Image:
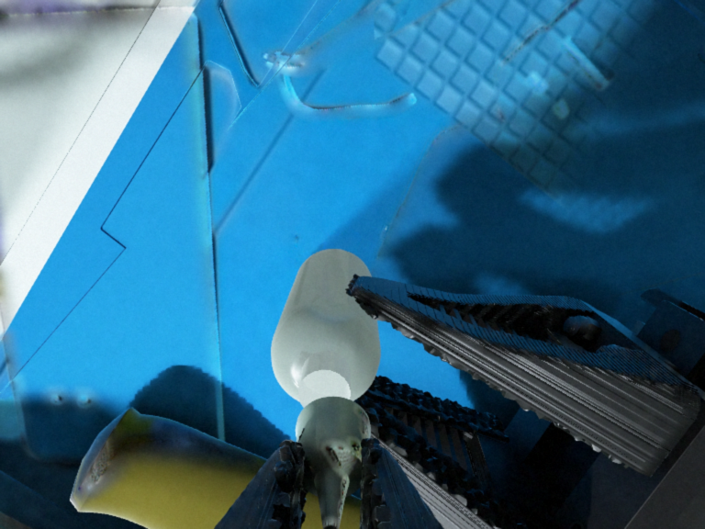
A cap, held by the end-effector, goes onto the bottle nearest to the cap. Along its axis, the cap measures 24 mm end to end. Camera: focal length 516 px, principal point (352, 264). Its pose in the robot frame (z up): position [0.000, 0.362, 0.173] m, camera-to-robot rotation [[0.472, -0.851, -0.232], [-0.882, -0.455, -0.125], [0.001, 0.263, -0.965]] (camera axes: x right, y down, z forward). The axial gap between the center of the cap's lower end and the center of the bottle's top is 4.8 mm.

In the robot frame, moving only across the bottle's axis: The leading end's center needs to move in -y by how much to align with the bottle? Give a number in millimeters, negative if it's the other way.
-4
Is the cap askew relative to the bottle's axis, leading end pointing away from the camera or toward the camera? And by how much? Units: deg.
Toward, 8 degrees
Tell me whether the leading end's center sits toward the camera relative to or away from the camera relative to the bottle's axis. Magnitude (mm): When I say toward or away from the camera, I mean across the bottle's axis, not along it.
Away, 4 mm
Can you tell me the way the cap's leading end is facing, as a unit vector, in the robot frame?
[0.11, 0.07, -0.99]
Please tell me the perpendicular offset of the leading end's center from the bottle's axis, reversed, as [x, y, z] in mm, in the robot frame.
[3.1, 3.9, 0.0]
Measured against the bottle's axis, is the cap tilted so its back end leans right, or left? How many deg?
Right, 1 degree
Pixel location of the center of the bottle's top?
(324, 393)
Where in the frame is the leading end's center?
(333, 426)
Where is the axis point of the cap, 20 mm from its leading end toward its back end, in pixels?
(330, 510)
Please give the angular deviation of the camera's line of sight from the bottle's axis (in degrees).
29 degrees
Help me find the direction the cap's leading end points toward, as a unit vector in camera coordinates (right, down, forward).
[-0.01, -0.39, 0.92]
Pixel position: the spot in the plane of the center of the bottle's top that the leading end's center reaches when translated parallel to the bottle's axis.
(334, 413)
